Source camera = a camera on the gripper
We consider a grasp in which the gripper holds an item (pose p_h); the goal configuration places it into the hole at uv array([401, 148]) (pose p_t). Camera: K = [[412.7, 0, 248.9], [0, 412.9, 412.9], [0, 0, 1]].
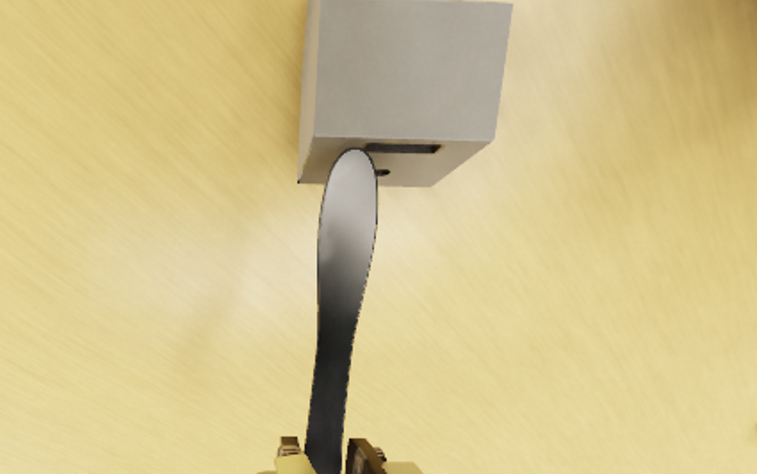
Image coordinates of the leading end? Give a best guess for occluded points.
(355, 147)
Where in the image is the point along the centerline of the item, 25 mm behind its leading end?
(346, 232)
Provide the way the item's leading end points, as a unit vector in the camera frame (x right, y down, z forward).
[0.04, -0.94, -0.33]
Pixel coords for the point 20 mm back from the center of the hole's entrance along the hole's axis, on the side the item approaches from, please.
(395, 214)
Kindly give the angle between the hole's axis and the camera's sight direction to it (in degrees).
70
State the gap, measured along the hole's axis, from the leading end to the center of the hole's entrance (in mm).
1.3
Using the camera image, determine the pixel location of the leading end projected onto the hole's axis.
(401, 152)
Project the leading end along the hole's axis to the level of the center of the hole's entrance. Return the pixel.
(355, 143)
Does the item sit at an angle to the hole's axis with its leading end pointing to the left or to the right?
right
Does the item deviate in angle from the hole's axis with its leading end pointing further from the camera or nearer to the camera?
nearer
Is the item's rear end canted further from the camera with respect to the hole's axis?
yes
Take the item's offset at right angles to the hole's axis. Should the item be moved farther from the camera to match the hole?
Yes
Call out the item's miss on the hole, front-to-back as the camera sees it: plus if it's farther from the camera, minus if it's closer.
-7.1 mm
